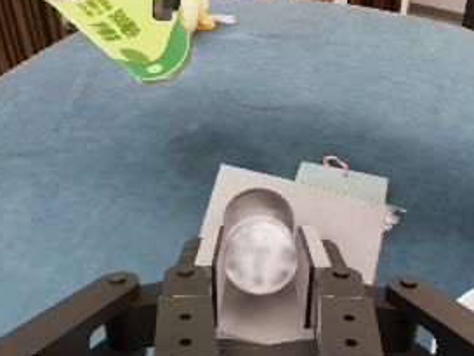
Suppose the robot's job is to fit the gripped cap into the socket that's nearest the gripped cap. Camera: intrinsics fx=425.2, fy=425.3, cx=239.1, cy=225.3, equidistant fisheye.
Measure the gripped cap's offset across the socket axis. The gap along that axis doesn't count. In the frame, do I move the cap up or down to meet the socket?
up
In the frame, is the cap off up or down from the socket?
down
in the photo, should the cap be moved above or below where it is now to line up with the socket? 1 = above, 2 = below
1
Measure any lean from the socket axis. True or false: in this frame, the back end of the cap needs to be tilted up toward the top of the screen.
True
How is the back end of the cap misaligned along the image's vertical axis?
Tilted down
